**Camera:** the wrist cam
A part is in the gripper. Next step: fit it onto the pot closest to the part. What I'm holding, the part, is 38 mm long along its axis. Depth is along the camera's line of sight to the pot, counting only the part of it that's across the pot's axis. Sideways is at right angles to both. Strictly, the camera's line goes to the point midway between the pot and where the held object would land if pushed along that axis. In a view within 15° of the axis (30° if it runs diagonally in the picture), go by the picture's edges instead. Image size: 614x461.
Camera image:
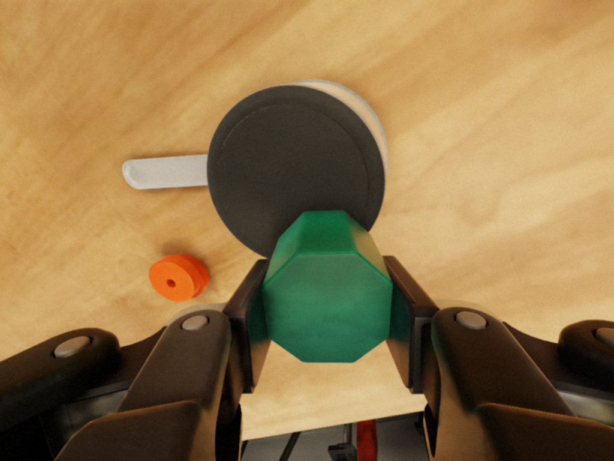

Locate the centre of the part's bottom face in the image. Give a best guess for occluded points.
[324, 253]

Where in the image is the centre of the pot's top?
[289, 190]

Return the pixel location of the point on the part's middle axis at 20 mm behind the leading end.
[325, 279]

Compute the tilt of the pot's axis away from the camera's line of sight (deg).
22 degrees

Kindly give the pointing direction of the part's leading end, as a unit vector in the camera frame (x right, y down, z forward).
[0.05, -0.35, 0.93]

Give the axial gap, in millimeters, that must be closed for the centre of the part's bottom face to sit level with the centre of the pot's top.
3.8 mm

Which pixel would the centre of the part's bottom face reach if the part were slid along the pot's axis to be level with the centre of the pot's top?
[325, 249]

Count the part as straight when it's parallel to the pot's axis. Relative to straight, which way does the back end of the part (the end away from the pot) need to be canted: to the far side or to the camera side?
Far side

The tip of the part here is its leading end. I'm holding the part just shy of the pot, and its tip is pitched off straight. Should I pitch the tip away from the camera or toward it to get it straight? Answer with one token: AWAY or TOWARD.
TOWARD

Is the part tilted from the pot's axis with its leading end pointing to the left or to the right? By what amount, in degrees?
left, 5 degrees

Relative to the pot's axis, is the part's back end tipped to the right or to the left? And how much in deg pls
right, 5 degrees

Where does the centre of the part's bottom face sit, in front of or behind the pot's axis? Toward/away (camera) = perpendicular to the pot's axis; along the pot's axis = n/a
behind

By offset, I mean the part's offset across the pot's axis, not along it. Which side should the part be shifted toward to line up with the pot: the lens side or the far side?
the lens side
